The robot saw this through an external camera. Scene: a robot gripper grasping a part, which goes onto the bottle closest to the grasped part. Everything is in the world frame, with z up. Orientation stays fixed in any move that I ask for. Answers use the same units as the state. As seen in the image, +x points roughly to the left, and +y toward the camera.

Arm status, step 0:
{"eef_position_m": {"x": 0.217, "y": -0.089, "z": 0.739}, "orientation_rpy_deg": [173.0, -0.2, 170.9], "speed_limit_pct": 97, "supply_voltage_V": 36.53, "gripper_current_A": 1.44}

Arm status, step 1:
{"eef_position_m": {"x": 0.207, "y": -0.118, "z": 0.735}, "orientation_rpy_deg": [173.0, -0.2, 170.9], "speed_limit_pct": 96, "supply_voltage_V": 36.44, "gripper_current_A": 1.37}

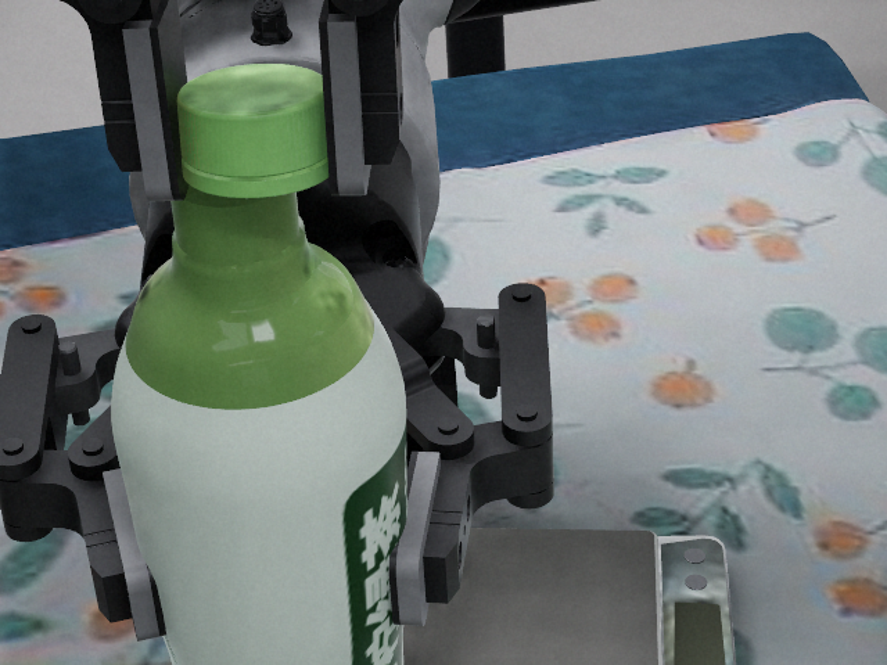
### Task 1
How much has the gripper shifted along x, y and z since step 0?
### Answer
{"x": -0.010, "y": -0.029, "z": -0.004}

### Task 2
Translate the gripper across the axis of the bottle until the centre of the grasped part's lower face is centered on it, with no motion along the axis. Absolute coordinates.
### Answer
{"x": 0.213, "y": -0.125, "z": 0.735}
